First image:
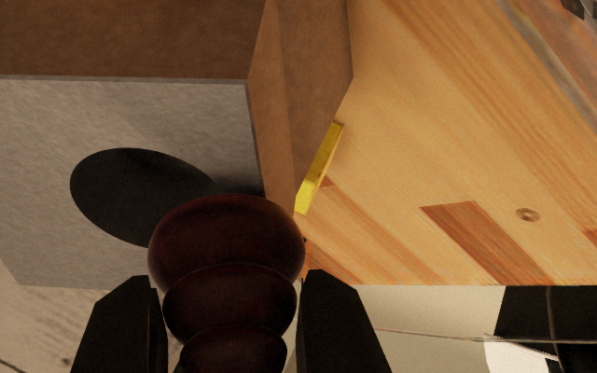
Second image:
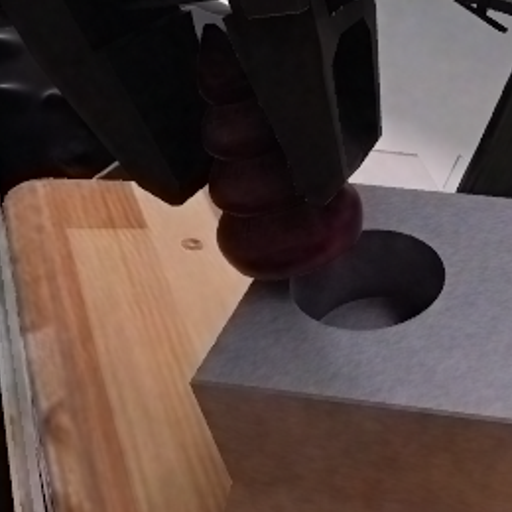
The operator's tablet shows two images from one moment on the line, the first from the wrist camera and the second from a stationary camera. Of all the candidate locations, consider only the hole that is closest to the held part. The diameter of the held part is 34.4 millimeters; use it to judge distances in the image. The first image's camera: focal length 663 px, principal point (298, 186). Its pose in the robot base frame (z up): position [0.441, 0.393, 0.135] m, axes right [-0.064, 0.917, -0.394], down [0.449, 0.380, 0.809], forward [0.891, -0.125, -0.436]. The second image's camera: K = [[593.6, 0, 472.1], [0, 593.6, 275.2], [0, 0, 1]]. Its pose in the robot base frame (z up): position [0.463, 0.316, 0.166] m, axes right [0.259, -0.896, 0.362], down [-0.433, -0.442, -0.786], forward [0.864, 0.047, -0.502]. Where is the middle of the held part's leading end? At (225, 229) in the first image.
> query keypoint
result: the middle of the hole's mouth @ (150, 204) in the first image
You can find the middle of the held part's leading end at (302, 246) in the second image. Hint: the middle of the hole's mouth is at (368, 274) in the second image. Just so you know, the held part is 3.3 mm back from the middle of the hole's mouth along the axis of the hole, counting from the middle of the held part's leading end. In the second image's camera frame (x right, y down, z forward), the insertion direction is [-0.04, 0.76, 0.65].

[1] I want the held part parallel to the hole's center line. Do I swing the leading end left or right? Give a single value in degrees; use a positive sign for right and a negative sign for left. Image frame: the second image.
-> -11
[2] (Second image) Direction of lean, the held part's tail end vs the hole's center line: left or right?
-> left
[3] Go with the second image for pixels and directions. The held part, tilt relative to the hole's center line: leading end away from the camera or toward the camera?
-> toward
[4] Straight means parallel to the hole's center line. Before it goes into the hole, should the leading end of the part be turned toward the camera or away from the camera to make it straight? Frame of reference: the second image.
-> away
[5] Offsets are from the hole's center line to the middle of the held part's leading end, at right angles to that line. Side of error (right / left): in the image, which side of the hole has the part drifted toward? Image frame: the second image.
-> Left
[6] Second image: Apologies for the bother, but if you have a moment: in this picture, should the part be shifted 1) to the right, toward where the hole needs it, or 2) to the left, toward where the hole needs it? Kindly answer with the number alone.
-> 1
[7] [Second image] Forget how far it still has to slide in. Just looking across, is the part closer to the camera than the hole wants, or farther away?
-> farther away
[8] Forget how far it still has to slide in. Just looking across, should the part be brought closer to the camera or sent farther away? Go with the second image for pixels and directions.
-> closer
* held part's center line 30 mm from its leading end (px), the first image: (233, 353)
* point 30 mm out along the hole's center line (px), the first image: (113, 320)
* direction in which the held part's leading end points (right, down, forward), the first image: [-0.12, -0.78, 0.61]
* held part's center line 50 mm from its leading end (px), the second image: (213, 36)
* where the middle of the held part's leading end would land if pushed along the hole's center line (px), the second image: (304, 257)
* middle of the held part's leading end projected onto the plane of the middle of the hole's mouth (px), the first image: (228, 218)
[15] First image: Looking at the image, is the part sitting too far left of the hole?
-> No
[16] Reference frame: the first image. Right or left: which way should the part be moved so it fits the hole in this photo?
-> left
